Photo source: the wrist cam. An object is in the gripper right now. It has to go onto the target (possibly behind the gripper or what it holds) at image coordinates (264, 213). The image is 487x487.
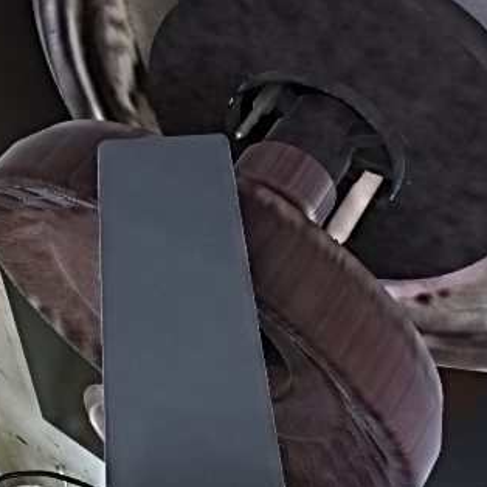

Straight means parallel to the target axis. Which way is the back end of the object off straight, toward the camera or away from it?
Away from the camera, by 4°.

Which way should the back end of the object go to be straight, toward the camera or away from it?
Toward the camera, by 4°.

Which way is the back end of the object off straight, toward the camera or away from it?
Away from the camera, by 4°.
